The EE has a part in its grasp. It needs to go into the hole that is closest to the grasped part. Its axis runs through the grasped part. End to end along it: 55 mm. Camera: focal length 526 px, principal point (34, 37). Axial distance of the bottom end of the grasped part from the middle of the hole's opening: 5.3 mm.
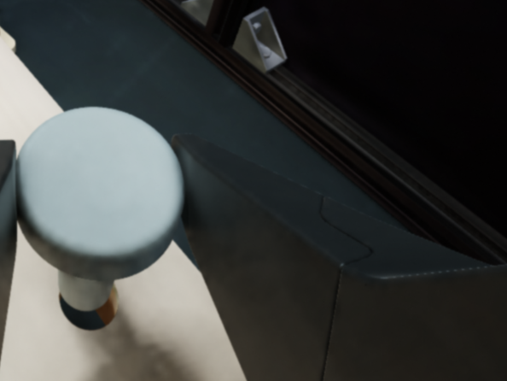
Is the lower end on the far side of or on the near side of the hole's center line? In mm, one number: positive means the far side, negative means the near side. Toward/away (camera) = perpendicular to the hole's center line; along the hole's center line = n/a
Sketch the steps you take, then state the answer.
Lower end at (84, 283), hole at (88, 297)
Gap along the axis ≈ 5.3 mm
Pushed straight in, it lands at (83, 290)
Its miss has a component of 6.0 px to the far side
Scale that way ≈ 3.87 px/mm
Offset = 6.0 / 3.87 = 1.6 mm
=> 1.6
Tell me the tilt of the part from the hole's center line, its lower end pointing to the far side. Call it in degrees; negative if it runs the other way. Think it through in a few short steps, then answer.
Lower end at (84, 283)
50 mm back along its center line: (97, 185)
If it were straight, that would be at (98, 189)
The difference has a component of 4.0 px to the far side
At about 4.61 px/mm, that's 4.0 / 4.61 = 0.9 mm
Its upper end leans asin(0.9 / 50) = 1° that way, so its lower end points to the near side
=> -1
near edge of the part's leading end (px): (80, 311)
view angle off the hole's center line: 19°
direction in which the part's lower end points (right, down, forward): [0.02, 0.71, 0.70]
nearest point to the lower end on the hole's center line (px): (89, 290)
